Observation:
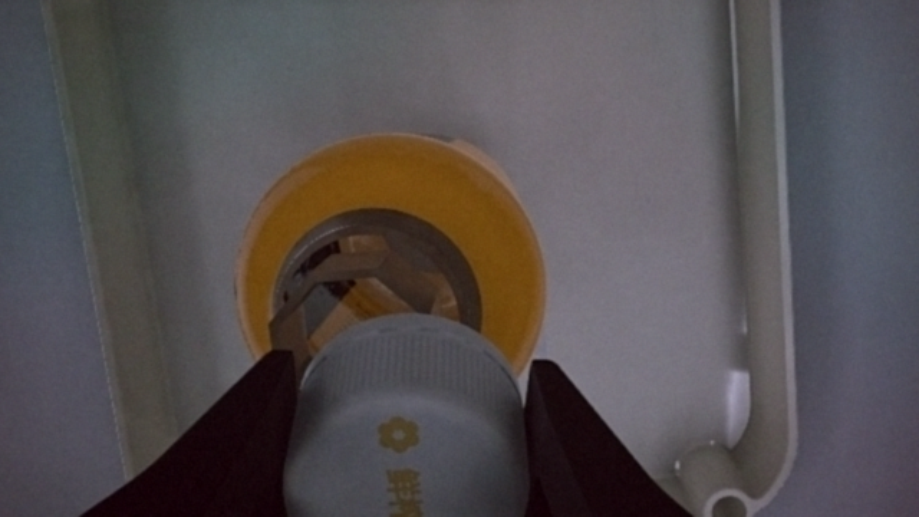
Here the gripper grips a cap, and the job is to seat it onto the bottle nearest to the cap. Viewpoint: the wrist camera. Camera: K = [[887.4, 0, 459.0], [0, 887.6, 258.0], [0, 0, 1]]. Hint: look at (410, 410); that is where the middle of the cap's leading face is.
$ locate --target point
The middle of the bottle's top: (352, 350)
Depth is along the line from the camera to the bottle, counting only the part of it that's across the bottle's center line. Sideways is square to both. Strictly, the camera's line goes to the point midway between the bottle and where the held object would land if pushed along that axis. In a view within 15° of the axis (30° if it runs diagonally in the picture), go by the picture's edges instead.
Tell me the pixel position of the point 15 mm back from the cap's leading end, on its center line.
(407, 479)

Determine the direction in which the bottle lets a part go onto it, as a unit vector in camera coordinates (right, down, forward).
[0.06, -0.17, 0.98]

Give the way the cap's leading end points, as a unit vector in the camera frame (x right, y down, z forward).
[-0.02, -0.42, 0.91]

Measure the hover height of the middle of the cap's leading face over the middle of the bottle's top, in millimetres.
6.6 mm

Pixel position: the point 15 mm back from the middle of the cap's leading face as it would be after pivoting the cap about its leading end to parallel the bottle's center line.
(397, 451)

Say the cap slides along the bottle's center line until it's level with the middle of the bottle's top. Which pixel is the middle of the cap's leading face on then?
(415, 394)

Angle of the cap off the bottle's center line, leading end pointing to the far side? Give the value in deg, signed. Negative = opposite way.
-12

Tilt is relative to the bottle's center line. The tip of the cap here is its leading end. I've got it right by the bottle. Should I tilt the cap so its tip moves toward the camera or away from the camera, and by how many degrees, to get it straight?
Tip away from the camera, 12°

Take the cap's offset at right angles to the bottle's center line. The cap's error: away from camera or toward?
Away from the camera.
